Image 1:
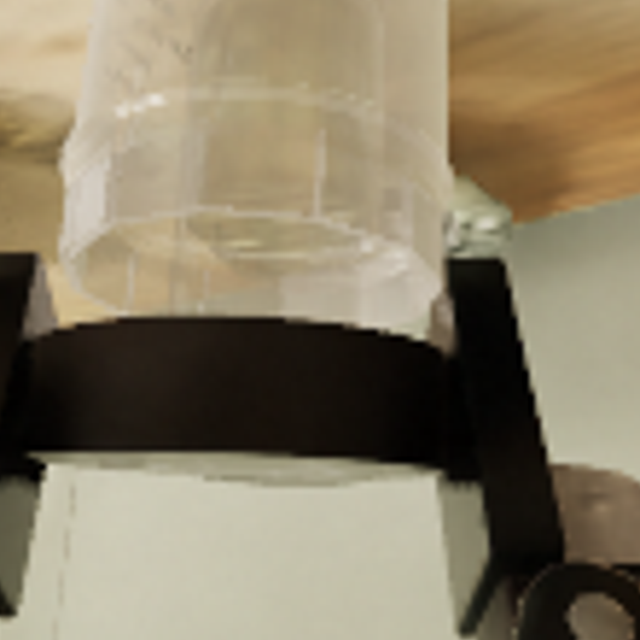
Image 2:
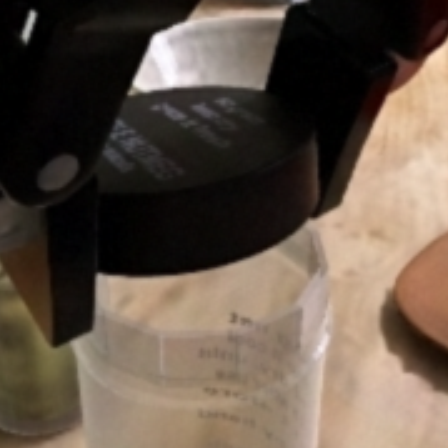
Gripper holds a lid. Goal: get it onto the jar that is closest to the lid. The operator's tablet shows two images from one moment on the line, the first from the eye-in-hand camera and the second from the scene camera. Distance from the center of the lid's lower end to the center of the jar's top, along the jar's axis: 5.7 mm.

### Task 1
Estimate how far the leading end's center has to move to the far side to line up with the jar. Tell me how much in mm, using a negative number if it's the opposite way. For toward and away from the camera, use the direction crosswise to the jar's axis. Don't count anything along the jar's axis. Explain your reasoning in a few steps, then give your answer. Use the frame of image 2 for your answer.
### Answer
Image 2: leading end at (176, 199), jar at (199, 249)
Image 1: leading end at (239, 356), jar at (246, 289)
Let g be the gap along the axis, d the offset away from image 2's camera, and s the offset to the right in image 2
s ≈ -3.8 mm
In image 2 it looks 8.9 mm out along the axis: 0.82 g + 0.58 d + 0.01 s = 8.9
In image 1 it looks -0.4 mm across the axis (right is positive): -0.5 d - 0.87 s = -0.4
Solving: g = 5.7 mm, d = 7.4 mm
Answer: -7.4
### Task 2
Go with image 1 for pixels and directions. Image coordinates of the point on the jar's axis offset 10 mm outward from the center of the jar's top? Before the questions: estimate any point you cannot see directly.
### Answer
(242, 373)
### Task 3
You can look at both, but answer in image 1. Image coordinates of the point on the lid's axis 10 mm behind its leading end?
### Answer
(236, 439)
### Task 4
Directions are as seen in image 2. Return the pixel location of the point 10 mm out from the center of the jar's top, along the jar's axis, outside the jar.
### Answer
(197, 200)
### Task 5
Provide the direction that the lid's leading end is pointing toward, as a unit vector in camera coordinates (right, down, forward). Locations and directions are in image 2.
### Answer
[0.11, 0.93, 0.36]
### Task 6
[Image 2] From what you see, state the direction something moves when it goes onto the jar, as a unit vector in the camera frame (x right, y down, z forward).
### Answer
[0.02, 0.90, 0.44]
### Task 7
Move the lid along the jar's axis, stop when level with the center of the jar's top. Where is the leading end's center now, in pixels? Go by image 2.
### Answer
(177, 226)
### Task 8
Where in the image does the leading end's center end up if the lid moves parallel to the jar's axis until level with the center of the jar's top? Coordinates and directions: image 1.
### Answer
(242, 312)
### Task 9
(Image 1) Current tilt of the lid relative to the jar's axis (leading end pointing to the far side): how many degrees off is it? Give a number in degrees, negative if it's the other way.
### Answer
-7
